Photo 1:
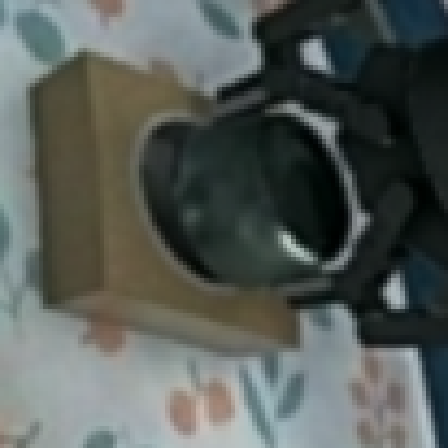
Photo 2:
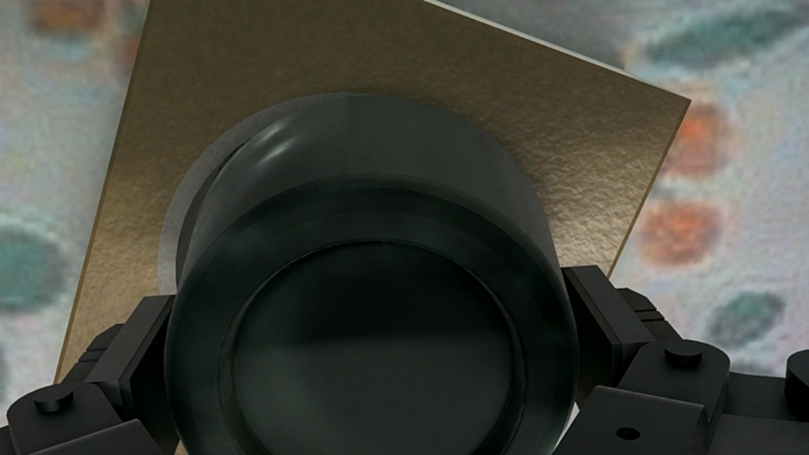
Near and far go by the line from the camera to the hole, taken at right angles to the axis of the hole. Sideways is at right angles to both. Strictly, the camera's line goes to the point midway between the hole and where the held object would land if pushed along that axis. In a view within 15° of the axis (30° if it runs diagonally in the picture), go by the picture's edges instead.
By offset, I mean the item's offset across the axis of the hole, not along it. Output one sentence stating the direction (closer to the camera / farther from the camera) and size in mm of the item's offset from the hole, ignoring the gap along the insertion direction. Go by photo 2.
The item is 6.2 mm closer to the camera.

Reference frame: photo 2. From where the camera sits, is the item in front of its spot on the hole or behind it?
in front

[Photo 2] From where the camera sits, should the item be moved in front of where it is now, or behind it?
behind

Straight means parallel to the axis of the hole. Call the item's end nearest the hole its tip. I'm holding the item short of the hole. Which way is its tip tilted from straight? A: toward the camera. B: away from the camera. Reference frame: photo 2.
B

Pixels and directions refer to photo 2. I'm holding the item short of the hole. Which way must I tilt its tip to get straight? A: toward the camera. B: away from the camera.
A

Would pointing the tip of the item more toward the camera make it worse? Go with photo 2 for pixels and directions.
No

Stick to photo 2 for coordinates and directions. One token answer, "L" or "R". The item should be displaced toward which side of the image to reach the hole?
L

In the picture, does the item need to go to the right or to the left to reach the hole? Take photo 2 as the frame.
It needs to go to the left.
